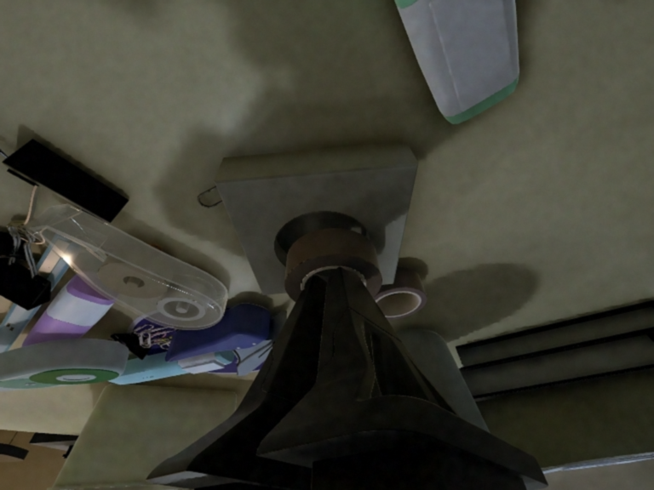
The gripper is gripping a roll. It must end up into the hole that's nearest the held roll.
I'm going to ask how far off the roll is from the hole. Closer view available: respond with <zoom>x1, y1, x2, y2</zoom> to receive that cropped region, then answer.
<zoom>260, 150, 450, 340</zoom>
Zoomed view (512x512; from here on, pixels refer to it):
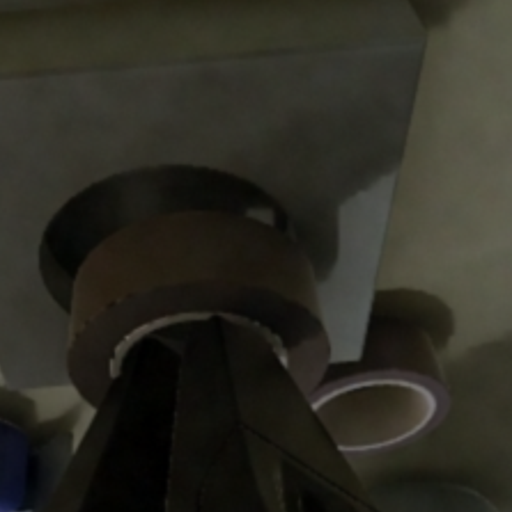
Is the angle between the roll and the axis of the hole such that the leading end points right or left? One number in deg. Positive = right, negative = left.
+1
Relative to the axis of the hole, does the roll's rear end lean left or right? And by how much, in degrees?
1° left
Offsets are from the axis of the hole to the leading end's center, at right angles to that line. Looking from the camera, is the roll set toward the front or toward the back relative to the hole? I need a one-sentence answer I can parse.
It is set toward the back.
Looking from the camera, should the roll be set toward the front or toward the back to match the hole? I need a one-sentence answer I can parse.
It should be set toward the front.
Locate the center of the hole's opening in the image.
(169, 264)
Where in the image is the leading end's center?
(194, 297)
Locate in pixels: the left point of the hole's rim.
(40, 275)
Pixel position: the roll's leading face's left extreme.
(74, 305)
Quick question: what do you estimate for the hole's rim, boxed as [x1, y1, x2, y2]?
[38, 165, 297, 342]
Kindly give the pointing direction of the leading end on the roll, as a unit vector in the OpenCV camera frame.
[-0.04, -0.72, 0.69]
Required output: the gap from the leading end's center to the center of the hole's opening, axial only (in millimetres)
1.3
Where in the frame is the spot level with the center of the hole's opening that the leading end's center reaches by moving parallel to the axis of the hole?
(193, 291)
